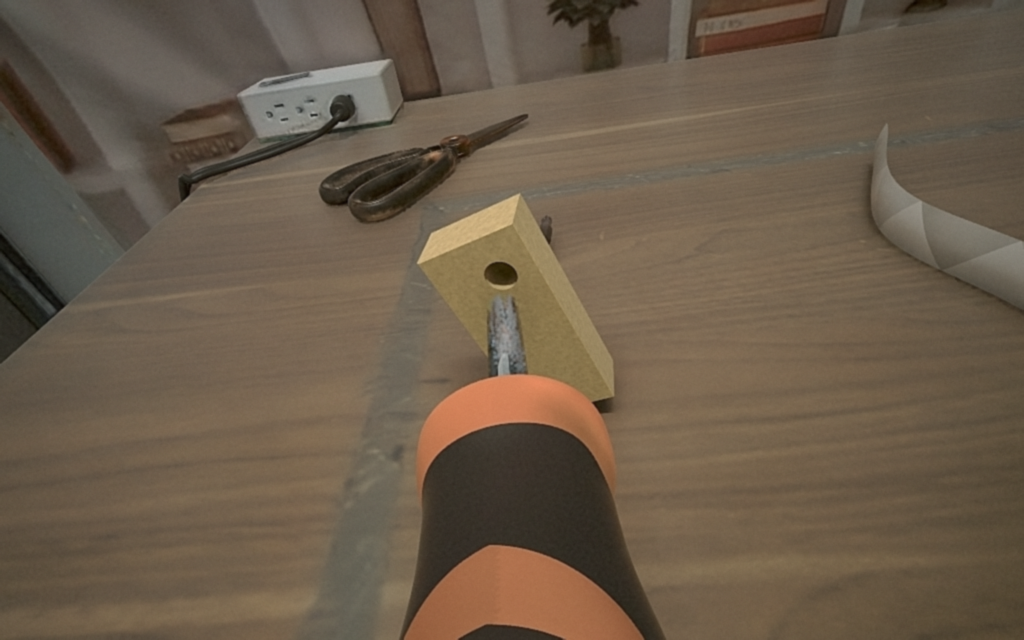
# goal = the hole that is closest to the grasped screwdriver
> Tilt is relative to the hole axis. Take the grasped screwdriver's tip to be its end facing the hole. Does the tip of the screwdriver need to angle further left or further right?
Further right
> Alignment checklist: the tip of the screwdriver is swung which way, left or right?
left
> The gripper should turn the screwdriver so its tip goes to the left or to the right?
So the tip goes to the right.
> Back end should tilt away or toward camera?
away
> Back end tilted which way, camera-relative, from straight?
Toward the camera.
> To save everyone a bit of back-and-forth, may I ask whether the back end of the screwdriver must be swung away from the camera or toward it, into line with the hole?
Away
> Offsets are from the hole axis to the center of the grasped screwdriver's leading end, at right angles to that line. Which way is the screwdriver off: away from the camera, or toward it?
toward
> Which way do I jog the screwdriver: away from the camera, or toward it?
away
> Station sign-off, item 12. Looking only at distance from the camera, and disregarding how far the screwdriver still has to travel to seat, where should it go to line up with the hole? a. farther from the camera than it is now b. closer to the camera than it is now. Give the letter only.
a
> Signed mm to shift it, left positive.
2.5 mm
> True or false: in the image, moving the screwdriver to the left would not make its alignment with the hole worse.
True
